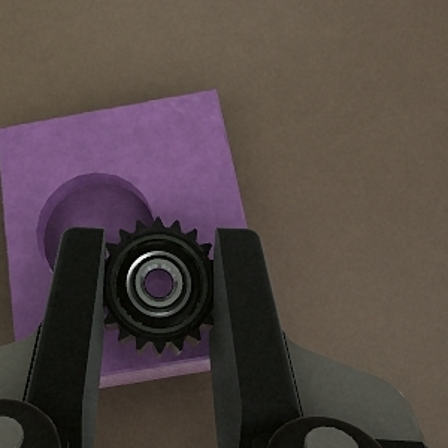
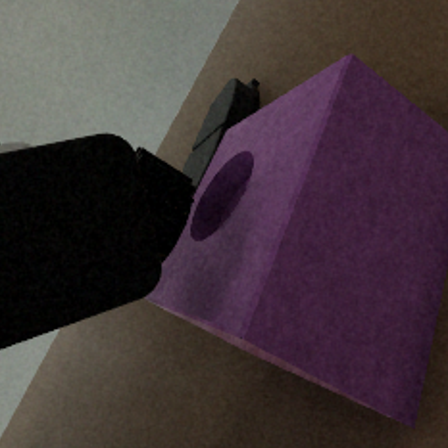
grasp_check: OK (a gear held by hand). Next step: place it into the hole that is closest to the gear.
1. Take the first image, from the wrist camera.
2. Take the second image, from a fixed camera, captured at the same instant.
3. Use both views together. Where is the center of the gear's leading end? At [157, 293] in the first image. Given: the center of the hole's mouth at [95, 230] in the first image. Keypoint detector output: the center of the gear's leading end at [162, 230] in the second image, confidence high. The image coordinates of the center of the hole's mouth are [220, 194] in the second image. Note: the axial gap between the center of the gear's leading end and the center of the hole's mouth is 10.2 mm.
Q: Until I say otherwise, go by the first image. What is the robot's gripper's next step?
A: Tilt the gear's back end 5° left, pivoting on its leading end. Move the gear 12 mm left and 13 mm toward the top of the picture. Then push it straight in.

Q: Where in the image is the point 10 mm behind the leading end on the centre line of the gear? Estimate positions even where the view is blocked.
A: [158, 283]

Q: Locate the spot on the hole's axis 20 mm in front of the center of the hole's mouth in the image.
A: [78, 201]

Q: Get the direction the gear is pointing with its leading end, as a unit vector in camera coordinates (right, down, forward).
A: [0.04, 0.39, 0.92]

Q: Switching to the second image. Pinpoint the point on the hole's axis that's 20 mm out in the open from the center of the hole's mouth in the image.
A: [138, 144]

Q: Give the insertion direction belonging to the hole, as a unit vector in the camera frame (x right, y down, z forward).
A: [0.82, 0.52, 0.24]

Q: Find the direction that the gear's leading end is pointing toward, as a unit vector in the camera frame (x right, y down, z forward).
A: [0.80, 0.51, 0.32]

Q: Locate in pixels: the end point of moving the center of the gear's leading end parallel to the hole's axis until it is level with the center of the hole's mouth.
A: [211, 258]

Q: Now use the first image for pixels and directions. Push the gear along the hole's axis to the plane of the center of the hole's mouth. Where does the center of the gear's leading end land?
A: [160, 302]

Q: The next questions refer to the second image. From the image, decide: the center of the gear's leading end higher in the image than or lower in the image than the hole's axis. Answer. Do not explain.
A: Lower

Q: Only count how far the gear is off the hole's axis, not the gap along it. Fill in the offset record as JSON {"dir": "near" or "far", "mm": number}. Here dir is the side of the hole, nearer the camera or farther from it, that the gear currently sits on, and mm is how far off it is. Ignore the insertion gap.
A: {"dir": "near", "mm": 13}

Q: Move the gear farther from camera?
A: Yes
